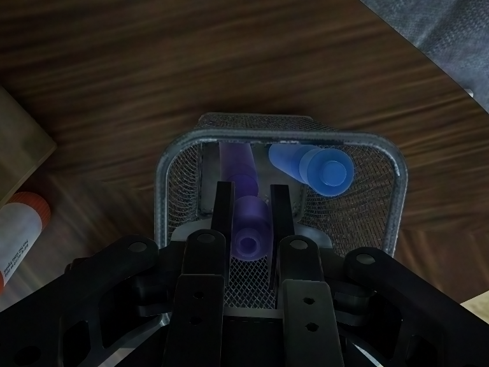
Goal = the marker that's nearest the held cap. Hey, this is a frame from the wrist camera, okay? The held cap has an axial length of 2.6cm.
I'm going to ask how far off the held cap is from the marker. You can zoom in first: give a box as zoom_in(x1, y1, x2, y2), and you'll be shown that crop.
zoom_in(190, 150, 320, 280)
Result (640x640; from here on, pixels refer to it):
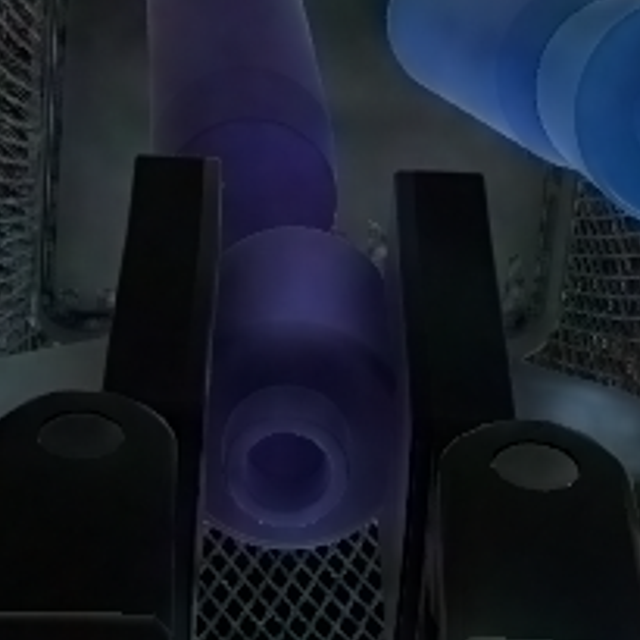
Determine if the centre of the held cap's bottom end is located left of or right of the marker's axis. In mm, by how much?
right, 2 mm
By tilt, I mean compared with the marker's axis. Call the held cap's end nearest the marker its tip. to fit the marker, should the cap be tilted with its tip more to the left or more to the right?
left
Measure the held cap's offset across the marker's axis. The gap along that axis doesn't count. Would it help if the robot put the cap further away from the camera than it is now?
No
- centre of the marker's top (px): (248, 204)
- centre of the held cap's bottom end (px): (294, 315)
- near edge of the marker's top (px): (231, 119)
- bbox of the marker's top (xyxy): [157, 118, 338, 287]
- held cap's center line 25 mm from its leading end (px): (289, 465)
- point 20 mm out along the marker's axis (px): (265, 295)
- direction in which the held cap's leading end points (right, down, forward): [0.02, -0.36, 0.93]
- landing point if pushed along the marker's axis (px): (274, 220)
